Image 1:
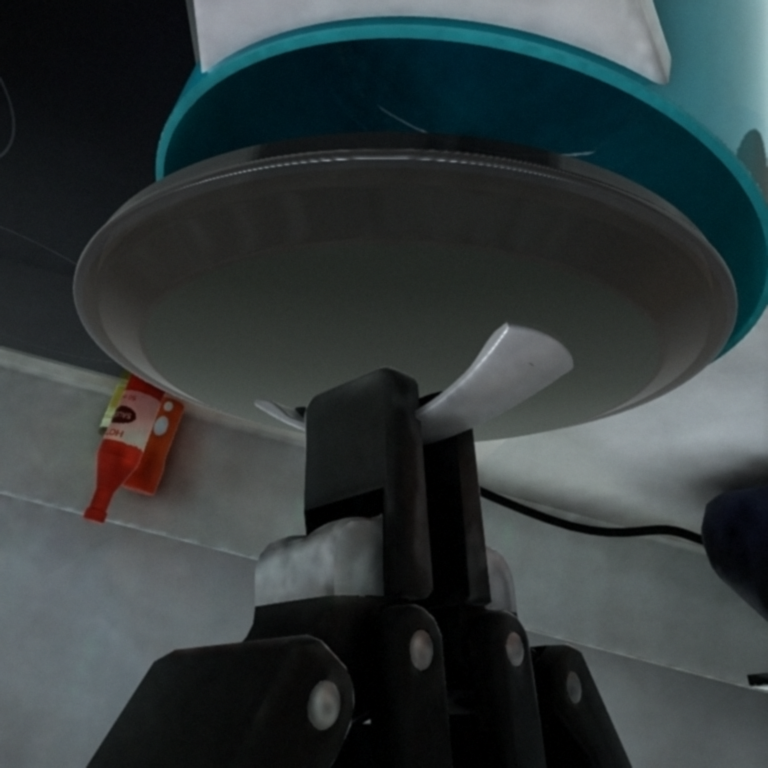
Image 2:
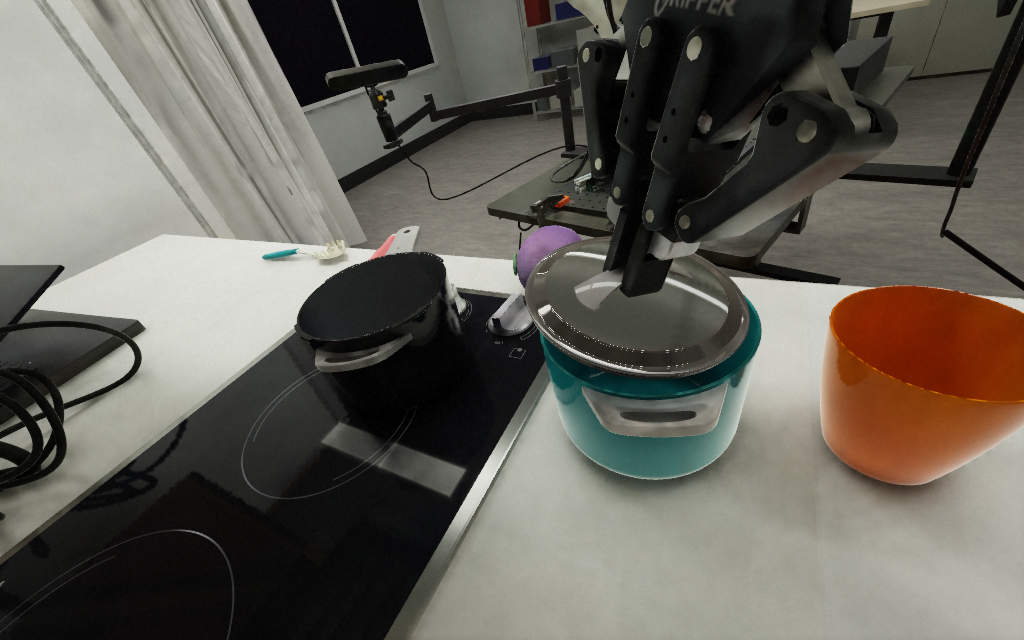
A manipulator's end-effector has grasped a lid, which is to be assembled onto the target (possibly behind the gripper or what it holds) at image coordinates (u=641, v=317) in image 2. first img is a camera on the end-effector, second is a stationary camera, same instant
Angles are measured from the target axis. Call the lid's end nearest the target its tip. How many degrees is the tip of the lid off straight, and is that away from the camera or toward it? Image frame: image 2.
3°, away from the camera

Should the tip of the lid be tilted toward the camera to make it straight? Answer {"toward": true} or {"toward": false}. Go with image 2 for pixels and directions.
{"toward": true}

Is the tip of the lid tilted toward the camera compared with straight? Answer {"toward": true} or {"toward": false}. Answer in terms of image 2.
{"toward": false}

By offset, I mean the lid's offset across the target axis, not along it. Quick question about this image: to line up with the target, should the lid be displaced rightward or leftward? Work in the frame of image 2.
It should be displaced rightward.

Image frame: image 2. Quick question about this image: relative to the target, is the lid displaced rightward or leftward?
It's displaced leftward.

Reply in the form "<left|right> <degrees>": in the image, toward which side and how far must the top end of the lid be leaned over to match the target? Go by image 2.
left 11
